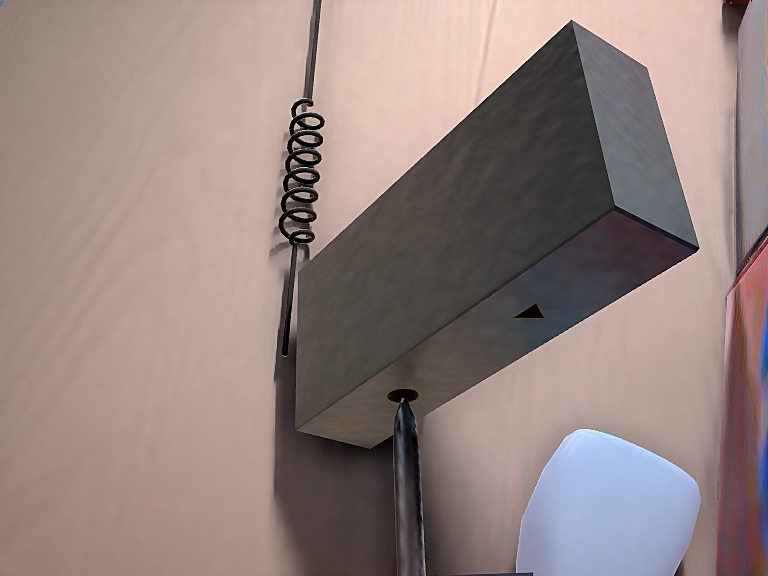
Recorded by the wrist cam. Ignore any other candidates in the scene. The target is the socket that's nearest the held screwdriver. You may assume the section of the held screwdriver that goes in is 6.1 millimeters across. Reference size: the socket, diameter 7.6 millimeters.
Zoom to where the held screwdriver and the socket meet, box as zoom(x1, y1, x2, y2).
zoom(340, 380, 480, 520)
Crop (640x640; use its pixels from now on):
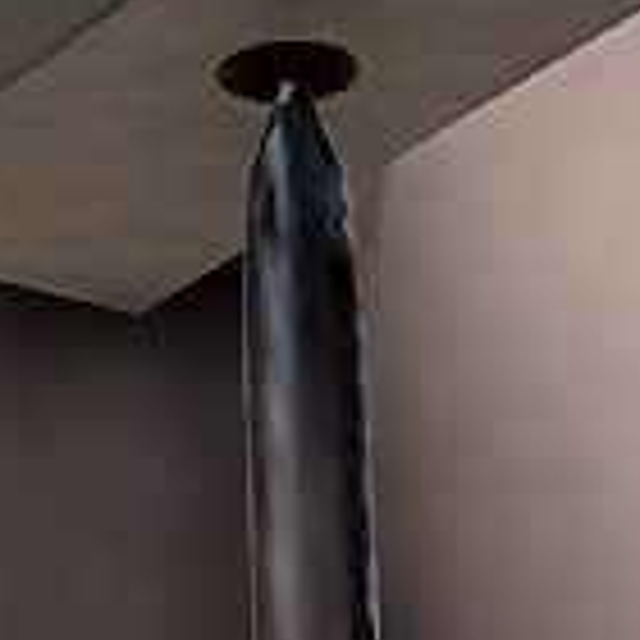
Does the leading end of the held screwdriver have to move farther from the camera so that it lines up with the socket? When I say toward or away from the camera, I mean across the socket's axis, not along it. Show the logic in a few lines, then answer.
Leading end at [293, 84], socket at [287, 72]
Gap along the axis ≈ 2.3 mm
Pushed straight in, it lands at [290, 44]
Its miss has a component of 28.3 px closer to the camera
Scale that way ≈ 8.66 px/mm
Offset = 28.3 / 8.66 = 3.3 mm
Answer: Yes
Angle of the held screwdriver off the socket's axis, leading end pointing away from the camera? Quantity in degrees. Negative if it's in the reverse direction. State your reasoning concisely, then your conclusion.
If it were straight, the held screwdriver would be seen about 64° from end-on
It's seen about 56° from end-on
Its rear end leans 64 - 56 = 8° closer to the camera, so its leading end points farther from the camera
Answer: 8
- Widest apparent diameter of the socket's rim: 142 px
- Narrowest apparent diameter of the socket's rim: 64 px
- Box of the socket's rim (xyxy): [216, 39, 358, 104]
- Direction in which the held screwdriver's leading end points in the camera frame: [-0.02, -0.75, 0.66]
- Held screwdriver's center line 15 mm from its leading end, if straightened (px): [308, 359]
